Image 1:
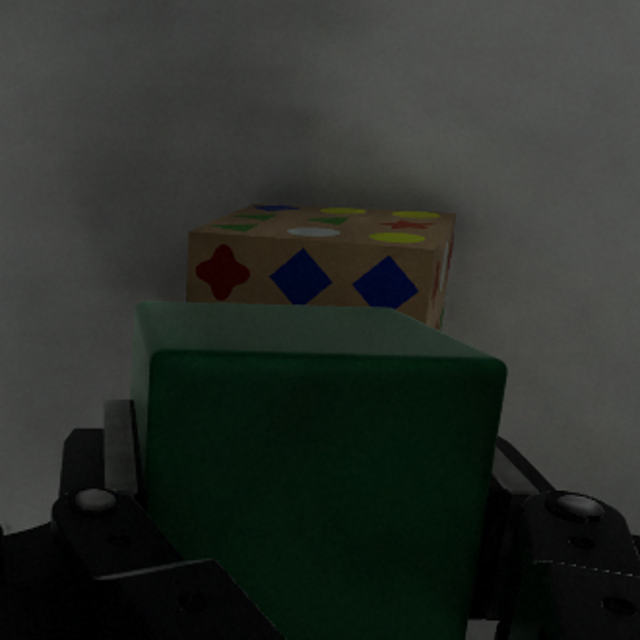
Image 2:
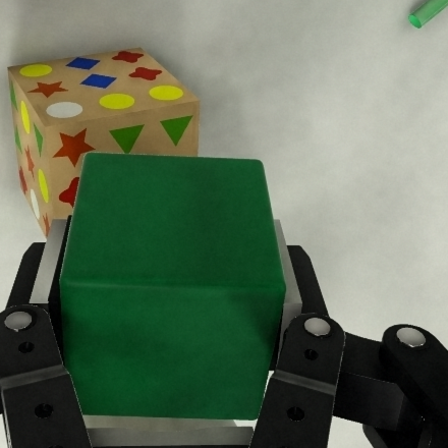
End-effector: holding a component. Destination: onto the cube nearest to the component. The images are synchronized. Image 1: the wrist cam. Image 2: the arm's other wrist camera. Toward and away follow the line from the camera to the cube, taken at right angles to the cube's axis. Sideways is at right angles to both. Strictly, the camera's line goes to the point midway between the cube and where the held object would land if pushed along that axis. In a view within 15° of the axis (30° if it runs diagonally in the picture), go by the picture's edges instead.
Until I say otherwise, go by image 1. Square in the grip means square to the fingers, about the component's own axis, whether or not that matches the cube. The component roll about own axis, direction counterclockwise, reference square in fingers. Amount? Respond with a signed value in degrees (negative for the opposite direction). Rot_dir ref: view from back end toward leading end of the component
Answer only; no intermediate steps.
-1

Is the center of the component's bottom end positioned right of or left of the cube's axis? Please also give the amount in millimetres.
left, 0.5 mm

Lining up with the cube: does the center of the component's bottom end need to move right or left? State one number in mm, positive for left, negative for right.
-0.5

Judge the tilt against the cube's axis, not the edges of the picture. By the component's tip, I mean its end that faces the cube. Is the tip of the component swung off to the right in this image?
No.

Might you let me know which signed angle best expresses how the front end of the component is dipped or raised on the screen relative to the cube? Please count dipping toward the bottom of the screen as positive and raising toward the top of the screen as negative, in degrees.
+5°

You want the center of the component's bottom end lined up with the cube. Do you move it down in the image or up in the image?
up

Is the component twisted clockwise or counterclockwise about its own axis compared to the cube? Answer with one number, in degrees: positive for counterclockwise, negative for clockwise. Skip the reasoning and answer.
-1
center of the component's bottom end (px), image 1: [254, 428]
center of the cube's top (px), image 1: [296, 357]
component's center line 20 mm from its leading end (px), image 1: [274, 460]
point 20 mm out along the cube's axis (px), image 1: [274, 383]
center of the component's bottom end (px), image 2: [169, 221]
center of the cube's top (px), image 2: [128, 183]
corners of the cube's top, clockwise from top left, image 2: [44, 127], [202, 99], [196, 228], [56, 265]
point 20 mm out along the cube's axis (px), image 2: [151, 214]
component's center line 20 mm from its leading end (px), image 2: [169, 269]
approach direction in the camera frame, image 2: [-0.42, -0.46, 0.78]
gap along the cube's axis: 32.6 mm
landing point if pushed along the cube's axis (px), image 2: [129, 169]
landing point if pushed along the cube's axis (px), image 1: [291, 380]
